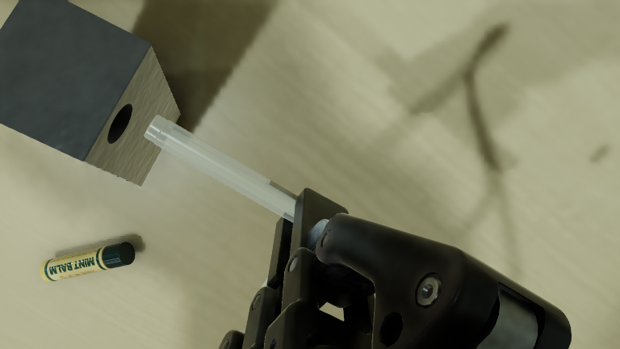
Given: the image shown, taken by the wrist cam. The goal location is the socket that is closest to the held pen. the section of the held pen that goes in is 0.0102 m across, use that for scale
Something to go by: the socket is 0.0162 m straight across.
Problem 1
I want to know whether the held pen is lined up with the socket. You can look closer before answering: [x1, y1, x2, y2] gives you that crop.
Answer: [40, 20, 250, 230]
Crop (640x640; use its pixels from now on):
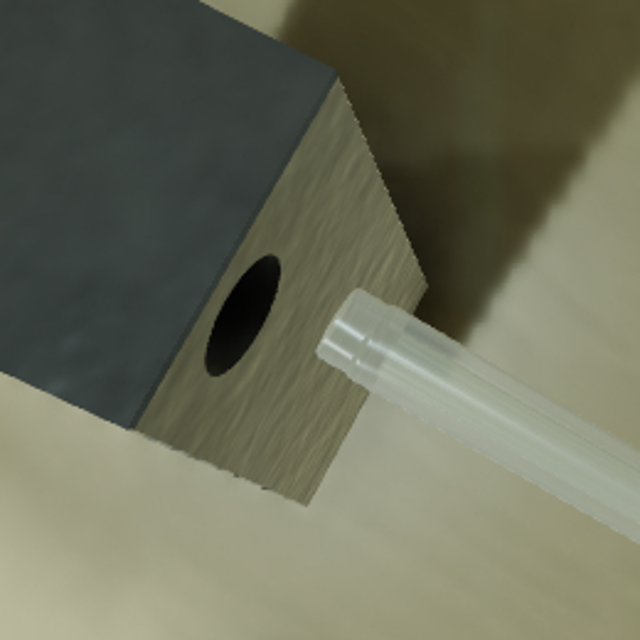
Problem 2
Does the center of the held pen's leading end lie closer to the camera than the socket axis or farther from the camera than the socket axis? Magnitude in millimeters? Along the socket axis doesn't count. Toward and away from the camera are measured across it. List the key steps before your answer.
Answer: Leading end at (336, 320), socket at (243, 315)
Gap along the axis ≈ 10.4 mm
Pushed straight in, it lands at (253, 281)
Its miss has a component of 7.3 px closer to the camera
Scale that way ≈ 2.8 px/mm
Offset = 7.3 / 2.8 = 2.6 mm
So: 2.6 mm closer
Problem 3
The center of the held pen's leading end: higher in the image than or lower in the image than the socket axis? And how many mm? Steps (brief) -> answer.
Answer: Leading end at (336, 320), socket at (243, 315)
Gap along the axis ≈ 10.4 mm
Pushed straight in, it lands at (253, 281)
Its miss has a component of 35.7 px up in the image
Scale that way ≈ 8.47 px/mm
Offset = 35.7 / 8.47 = 4.2 mm
So: 4.2 mm higher
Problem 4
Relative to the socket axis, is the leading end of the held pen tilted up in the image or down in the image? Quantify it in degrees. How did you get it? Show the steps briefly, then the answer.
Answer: Leading end at (336, 320)
30 mm back along its center line: (558, 449)
If it were straight, that would be at (567, 432)
The difference has a component of 19.2 px down in the image
At about 8.15 px/mm, that's 19.2 / 8.15 = 2.4 mm
Its back end leans asin(2.4 / 30) = 5° that way, so its leading end points up in the image
So: 5° up
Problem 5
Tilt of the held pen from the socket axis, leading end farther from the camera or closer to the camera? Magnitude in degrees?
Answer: 9° closer
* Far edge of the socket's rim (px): (263, 324)
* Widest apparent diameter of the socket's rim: 136 px
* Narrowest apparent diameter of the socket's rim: 45 px
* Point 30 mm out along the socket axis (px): (475, 427)
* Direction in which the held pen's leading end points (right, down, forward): [-0.82, -0.50, -0.26]
